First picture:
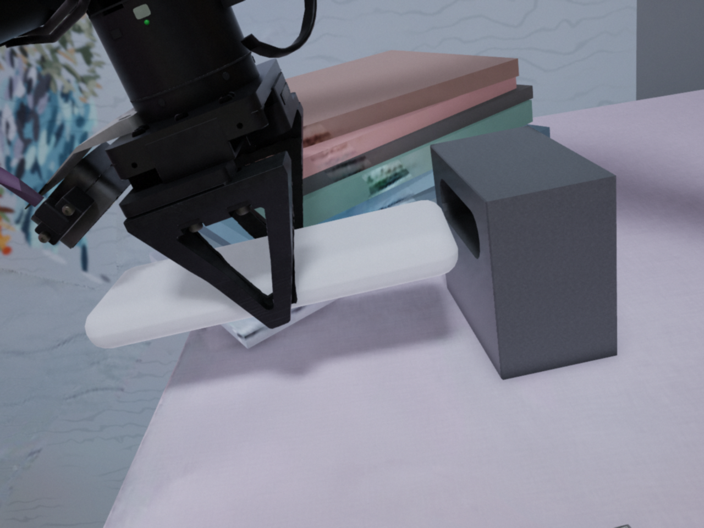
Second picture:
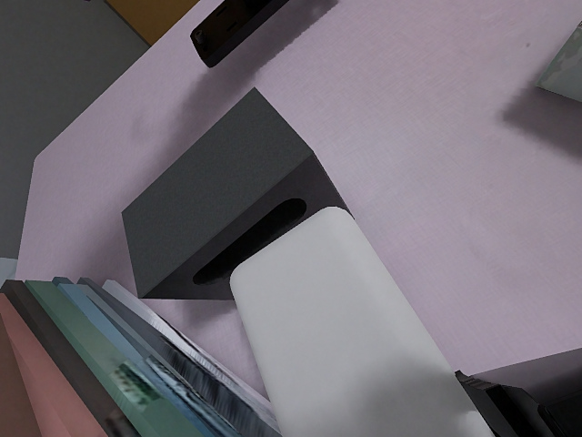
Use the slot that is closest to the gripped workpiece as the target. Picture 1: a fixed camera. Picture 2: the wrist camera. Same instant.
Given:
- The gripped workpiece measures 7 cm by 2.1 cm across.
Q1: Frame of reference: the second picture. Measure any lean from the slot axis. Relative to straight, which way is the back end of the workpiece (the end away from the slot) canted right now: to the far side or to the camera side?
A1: Far side
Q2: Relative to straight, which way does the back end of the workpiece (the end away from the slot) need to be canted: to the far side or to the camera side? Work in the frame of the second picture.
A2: Camera side
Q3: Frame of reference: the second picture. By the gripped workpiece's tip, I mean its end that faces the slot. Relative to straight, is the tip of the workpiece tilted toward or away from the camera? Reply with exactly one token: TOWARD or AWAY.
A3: TOWARD
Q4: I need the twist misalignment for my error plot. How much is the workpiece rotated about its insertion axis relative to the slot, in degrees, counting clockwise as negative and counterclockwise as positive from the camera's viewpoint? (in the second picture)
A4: 3°
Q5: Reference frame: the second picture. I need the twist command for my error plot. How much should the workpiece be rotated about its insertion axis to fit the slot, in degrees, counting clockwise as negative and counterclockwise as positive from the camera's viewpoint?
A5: -3°
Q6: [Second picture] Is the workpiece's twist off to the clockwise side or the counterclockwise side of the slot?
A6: counterclockwise
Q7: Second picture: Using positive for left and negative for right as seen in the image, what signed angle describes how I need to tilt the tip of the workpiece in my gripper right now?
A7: 5°
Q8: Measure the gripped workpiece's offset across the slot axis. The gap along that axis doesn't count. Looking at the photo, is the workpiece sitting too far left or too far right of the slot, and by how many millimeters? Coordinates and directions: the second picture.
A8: Too far right, 15.2 mm
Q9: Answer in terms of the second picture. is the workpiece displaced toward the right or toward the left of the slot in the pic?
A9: toward the right
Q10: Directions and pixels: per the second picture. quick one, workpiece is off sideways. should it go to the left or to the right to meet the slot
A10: to the left
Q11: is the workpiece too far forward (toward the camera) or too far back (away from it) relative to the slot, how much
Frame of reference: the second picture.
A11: too far forward, 5.2 mm
